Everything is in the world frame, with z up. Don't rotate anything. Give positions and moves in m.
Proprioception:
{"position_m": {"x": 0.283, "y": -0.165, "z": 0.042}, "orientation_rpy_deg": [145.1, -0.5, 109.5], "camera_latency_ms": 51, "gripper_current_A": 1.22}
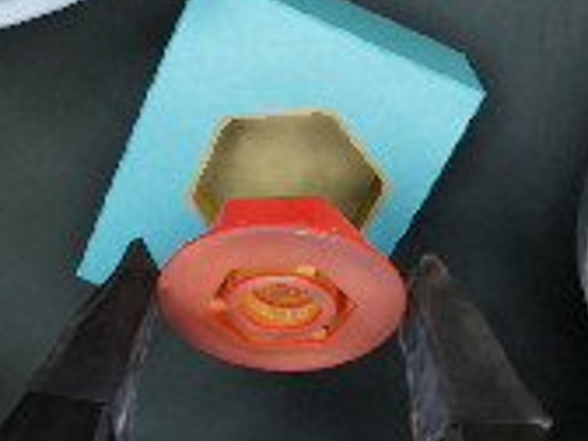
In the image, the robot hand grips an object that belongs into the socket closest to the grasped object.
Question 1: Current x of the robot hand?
0.283

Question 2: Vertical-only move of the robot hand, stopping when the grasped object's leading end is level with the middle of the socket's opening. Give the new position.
{"x": 0.283, "y": -0.165, "z": 0.025}

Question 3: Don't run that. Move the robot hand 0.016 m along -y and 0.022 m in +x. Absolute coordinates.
{"x": 0.305, "y": -0.181, "z": 0.042}
